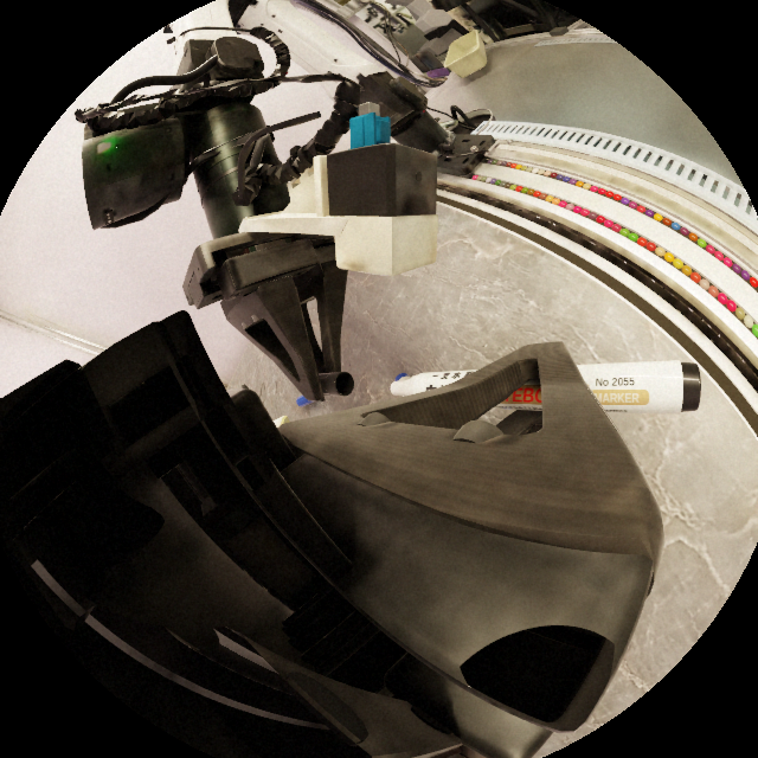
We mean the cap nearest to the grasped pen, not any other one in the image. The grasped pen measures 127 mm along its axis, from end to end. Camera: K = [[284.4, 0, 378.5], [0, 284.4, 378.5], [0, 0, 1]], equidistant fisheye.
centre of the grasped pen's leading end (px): [389, 388]
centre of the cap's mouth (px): [344, 383]
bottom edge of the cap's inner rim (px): [344, 394]
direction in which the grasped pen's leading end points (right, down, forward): [-0.60, 0.02, 0.80]
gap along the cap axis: 32.3 mm
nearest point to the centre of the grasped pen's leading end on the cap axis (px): [385, 383]
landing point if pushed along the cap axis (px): [348, 388]

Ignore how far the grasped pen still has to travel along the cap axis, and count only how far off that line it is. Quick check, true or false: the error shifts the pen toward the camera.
False

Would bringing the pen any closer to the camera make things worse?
No

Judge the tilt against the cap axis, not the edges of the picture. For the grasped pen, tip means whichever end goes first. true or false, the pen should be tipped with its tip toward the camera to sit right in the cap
true

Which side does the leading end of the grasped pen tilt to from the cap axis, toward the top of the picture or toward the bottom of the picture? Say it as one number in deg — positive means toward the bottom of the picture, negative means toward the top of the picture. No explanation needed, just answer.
0
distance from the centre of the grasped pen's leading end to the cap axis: 3.8 mm
